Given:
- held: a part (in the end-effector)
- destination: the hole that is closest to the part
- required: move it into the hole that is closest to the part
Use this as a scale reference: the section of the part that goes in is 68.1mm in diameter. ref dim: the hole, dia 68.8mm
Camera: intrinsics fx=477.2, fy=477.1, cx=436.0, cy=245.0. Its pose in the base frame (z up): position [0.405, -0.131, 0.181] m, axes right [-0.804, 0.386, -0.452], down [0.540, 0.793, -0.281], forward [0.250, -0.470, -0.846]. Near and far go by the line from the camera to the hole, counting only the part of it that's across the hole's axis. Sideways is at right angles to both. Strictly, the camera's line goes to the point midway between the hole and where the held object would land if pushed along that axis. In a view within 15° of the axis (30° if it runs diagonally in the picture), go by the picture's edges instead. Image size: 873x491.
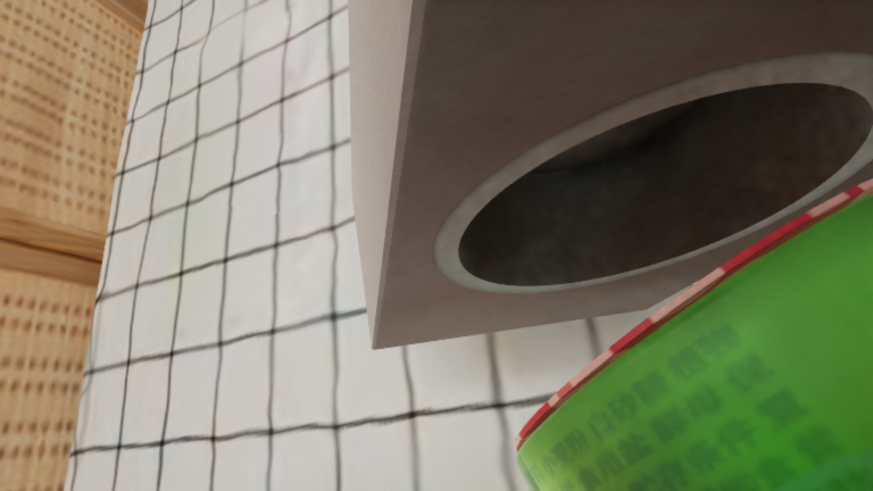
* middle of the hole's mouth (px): (641, 218)
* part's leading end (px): (693, 335)
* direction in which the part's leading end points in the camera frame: [-0.46, -0.72, 0.52]
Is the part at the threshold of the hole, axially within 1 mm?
no
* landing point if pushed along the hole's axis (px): (642, 208)
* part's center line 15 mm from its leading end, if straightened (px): (734, 437)
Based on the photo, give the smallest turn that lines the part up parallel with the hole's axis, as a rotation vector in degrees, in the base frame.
[-1, 0, -21]
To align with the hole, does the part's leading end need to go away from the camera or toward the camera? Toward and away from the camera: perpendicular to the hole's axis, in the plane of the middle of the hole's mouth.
away
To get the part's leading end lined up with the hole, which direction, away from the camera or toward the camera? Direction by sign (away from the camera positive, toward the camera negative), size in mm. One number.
4.6
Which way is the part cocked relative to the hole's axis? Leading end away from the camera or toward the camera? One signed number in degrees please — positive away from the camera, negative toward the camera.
1
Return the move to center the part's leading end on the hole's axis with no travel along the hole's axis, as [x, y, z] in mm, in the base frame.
[0.4, -0.1, -4.6]
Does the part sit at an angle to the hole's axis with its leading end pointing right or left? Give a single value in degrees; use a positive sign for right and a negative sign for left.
-21
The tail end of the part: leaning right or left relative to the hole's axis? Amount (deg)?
right, 21°
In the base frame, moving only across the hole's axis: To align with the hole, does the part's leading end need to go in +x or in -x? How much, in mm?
+x, 0.4 mm
